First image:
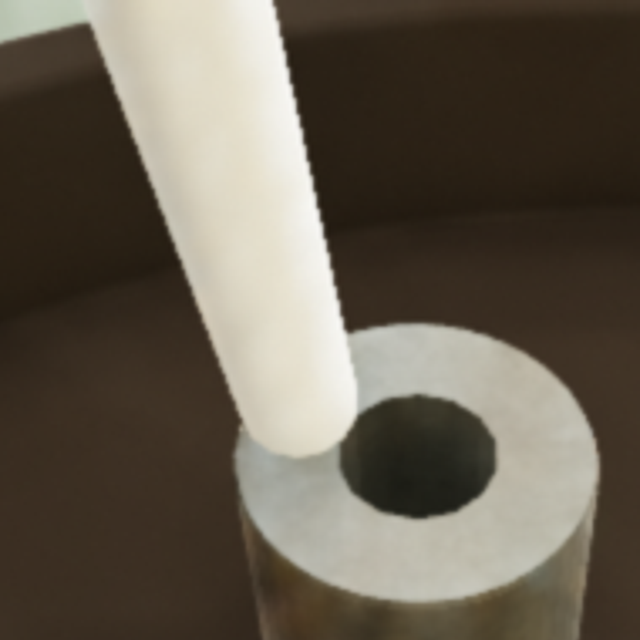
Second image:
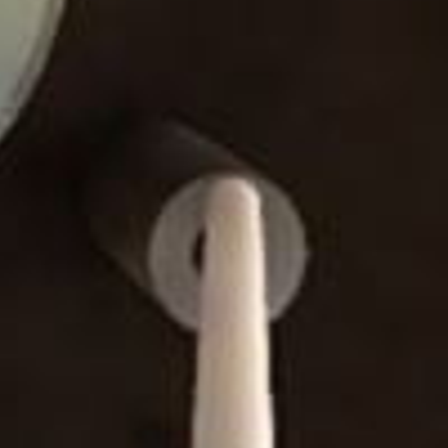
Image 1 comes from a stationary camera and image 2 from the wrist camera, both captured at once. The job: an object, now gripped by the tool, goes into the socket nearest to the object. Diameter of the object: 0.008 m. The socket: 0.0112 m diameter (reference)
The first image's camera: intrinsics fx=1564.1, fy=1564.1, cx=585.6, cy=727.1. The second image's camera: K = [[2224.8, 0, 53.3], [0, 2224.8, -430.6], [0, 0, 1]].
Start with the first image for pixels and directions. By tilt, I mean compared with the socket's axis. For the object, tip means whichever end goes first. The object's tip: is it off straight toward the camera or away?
Away, by 14.9°.
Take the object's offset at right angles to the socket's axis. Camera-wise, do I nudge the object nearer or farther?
nearer
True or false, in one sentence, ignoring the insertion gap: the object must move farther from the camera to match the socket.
False, it must not move farther from the camera.
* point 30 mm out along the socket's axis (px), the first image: [409, 84]
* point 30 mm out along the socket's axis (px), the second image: [283, 301]
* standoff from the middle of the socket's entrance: 3.2 mm
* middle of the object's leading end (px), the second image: [233, 204]
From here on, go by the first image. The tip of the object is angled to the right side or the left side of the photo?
It is angled to the right side.
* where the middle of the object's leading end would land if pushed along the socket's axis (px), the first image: [302, 435]
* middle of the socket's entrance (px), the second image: [227, 254]
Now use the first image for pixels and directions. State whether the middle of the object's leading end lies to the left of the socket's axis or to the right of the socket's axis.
left
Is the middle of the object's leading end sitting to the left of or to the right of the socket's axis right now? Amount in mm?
7.8 mm left
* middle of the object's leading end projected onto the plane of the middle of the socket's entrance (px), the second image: [228, 200]
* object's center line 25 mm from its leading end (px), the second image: [233, 240]
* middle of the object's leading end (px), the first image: [298, 403]
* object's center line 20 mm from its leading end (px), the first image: [249, 236]
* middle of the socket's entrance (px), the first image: [418, 455]
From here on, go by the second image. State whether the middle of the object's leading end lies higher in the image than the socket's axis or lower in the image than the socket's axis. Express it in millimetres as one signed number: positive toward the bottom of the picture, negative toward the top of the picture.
-8.2
